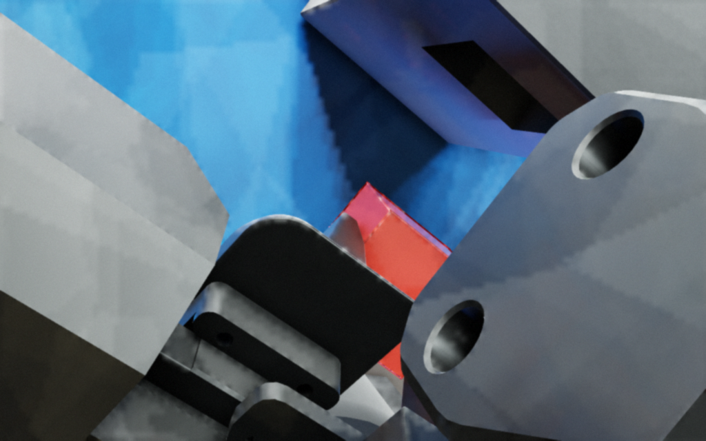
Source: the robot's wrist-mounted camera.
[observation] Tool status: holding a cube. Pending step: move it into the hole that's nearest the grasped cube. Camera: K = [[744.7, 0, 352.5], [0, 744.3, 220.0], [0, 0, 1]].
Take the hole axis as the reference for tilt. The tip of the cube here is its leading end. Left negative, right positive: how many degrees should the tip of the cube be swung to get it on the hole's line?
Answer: -4°
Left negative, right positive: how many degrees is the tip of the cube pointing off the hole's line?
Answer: 4°
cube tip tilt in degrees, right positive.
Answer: 4
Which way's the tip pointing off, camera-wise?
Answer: Toward the camera.
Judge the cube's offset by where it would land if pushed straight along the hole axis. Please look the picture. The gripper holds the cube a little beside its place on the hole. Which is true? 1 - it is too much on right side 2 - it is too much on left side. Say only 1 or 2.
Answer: 1
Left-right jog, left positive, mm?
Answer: 6.4 mm
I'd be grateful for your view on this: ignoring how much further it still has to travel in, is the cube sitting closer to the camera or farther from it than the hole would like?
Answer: farther
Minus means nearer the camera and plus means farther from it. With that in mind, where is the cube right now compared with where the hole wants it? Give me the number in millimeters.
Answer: +21.1 mm
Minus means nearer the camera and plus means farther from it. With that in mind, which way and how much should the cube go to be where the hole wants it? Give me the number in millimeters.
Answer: -21.1 mm
